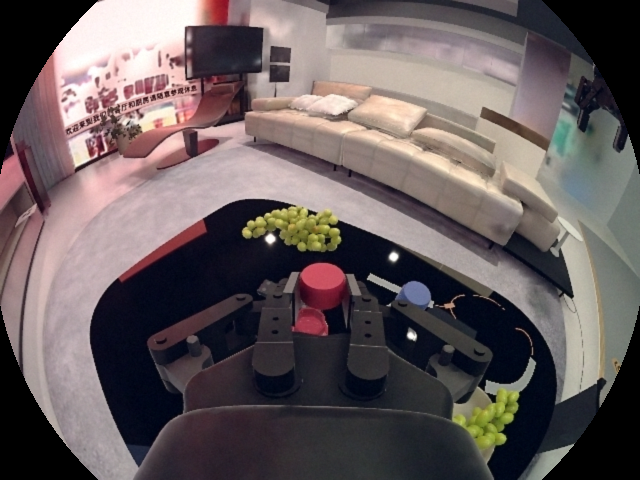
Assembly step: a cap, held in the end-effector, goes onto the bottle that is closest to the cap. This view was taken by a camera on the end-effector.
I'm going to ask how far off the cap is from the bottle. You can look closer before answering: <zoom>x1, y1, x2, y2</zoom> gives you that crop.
<zoom>280, 250, 380, 350</zoom>
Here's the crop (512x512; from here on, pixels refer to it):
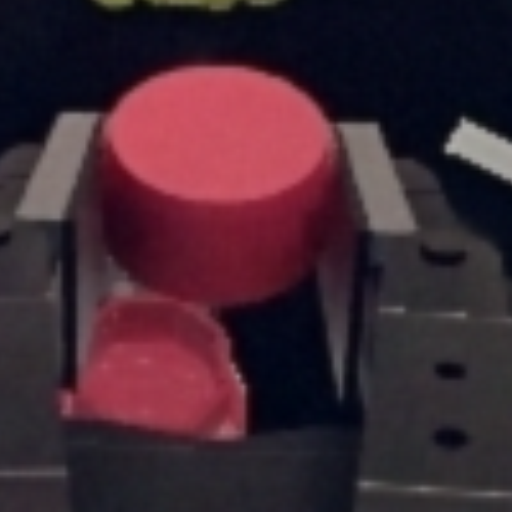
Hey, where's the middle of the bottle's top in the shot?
[151, 361]
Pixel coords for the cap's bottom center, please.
[215, 222]
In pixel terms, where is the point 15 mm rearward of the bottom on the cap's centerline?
[218, 135]
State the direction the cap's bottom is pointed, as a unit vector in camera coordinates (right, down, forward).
[-0.02, 0.87, 0.50]
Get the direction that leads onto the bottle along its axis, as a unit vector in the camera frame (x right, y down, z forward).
[-0.08, 0.75, 0.66]
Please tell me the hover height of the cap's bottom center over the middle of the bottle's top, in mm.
26 mm
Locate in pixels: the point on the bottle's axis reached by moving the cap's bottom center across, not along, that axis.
[159, 265]
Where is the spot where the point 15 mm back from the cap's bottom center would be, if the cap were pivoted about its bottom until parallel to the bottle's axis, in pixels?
[225, 152]
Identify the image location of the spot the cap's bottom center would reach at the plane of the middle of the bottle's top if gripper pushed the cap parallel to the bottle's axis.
[200, 322]
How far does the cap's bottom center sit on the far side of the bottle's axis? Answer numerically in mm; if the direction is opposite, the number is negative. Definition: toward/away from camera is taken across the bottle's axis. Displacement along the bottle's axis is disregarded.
+8
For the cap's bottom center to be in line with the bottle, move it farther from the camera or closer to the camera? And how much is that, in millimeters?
closer, 8 mm
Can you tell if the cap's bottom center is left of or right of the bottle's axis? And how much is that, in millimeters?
right, 7 mm
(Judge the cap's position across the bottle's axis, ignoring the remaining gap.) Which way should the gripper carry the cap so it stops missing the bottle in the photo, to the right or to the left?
It should carry it to the left.
